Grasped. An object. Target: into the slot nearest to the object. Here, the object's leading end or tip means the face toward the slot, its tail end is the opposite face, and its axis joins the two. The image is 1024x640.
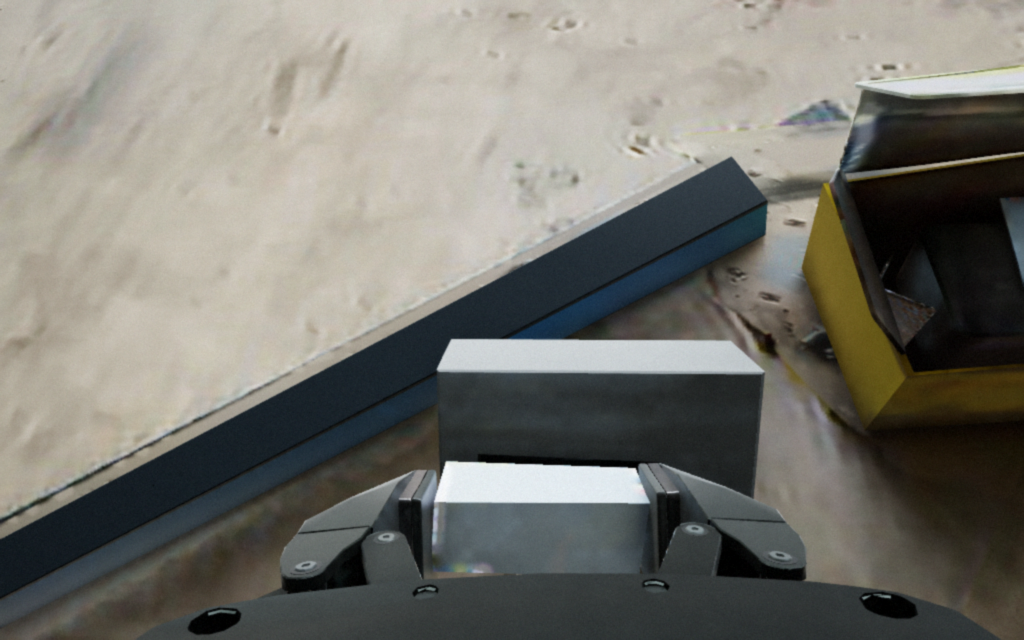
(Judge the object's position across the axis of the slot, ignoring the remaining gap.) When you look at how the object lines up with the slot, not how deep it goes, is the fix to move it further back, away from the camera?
Yes
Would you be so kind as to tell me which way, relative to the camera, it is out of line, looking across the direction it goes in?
Toward the camera
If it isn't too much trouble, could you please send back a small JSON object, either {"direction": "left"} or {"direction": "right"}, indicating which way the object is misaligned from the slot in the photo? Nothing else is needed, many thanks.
{"direction": "left"}
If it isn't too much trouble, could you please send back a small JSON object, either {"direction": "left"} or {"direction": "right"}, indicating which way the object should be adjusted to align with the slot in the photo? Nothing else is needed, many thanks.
{"direction": "right"}
